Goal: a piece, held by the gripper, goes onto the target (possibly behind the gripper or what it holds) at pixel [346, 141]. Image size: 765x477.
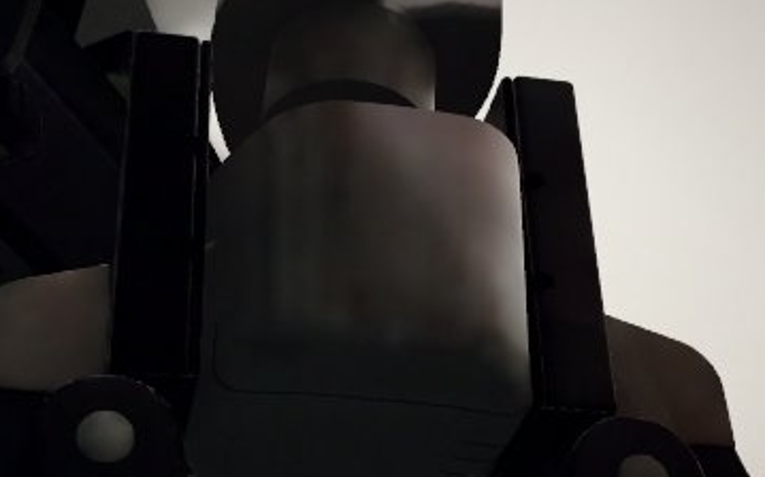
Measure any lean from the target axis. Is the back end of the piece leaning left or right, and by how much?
Right, 3°
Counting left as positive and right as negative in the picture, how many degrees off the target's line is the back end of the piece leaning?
-3°
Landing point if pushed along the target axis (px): (355, 123)
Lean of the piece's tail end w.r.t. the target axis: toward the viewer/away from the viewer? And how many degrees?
Away, 10 deg
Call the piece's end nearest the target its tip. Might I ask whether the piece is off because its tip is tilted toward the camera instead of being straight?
Yes
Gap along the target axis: 14.1 mm
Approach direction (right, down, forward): [0.05, -0.77, 0.63]
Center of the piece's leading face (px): (348, 230)
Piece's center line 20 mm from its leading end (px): (347, 427)
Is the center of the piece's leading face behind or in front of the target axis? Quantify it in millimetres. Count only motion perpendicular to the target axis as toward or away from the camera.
In front, 2.8 mm
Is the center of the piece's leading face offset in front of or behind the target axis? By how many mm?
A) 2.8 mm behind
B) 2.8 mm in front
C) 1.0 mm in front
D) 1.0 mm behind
B
